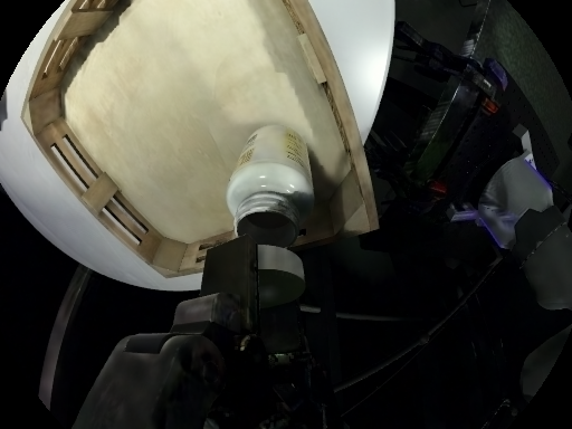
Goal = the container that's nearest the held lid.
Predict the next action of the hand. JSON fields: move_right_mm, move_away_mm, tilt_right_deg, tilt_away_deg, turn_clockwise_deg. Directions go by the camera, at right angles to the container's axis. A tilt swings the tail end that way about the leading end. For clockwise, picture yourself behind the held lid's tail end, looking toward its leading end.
{"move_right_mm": 0.6, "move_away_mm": -0.1, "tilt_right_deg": -7, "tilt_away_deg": 1, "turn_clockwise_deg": 0}
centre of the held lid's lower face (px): [260, 270]
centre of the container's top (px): [266, 233]
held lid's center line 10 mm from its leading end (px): [261, 289]
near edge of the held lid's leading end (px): [263, 244]
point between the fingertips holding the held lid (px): [257, 268]
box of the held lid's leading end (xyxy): [217, 244, 302, 289]
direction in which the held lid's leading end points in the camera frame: [-0.11, -0.68, 0.72]
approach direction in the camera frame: [0.02, -0.69, 0.72]
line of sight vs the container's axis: 49.0°
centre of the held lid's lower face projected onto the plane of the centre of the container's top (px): [264, 233]
